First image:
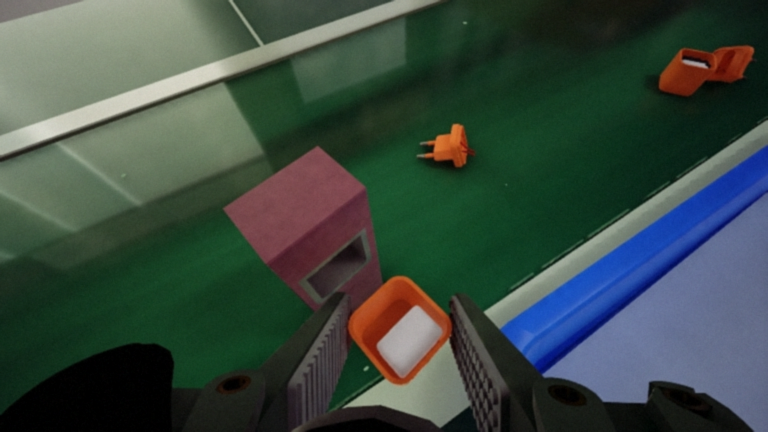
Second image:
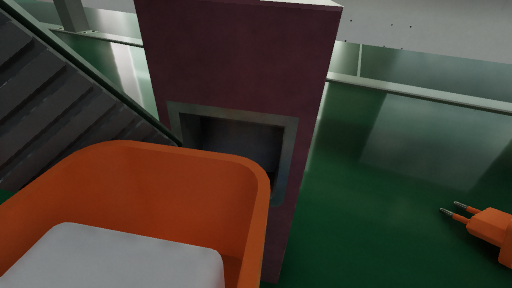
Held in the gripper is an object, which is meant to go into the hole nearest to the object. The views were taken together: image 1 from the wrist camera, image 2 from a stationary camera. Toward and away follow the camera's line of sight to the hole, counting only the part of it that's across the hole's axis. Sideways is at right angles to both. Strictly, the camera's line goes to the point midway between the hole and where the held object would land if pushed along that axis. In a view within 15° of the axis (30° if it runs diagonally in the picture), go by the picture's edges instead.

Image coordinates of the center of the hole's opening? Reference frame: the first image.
x=340, y=269

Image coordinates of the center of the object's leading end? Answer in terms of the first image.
x=375, y=305

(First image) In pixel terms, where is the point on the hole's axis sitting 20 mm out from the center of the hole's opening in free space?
x=365, y=296

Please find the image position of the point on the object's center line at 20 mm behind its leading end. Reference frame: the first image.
x=405, y=339

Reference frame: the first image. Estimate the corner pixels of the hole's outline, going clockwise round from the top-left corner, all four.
x=306, y=279, x=360, y=235, x=367, y=260, x=322, y=299

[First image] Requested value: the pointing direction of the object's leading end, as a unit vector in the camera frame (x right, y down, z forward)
[-0.68, -0.61, 0.41]

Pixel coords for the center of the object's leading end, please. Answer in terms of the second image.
x=192, y=207

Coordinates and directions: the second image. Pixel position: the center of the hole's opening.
x=231, y=160

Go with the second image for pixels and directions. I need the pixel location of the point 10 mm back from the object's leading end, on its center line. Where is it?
x=170, y=250

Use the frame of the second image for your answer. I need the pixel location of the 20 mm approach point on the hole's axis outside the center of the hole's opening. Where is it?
x=212, y=205

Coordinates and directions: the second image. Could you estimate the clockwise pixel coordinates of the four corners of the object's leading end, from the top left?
x=109, y=137, x=259, y=158, x=252, y=257, x=149, y=238

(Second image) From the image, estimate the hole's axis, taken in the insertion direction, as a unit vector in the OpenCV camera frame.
[0.16, -0.56, 0.81]

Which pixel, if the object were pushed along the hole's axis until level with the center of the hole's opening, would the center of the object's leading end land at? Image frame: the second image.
x=228, y=134

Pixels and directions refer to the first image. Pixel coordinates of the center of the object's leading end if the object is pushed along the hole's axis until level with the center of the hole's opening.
x=335, y=262

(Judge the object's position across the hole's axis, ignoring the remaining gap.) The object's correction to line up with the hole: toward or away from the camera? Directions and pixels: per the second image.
Away

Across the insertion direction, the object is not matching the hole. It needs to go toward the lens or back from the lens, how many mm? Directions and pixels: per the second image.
Back from the lens, 10.0 mm.

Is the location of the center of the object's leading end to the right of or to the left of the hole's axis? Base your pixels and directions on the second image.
Left

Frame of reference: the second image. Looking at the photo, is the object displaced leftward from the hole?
Yes

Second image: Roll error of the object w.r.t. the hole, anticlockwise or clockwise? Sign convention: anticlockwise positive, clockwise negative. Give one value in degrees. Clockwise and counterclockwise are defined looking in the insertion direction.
1
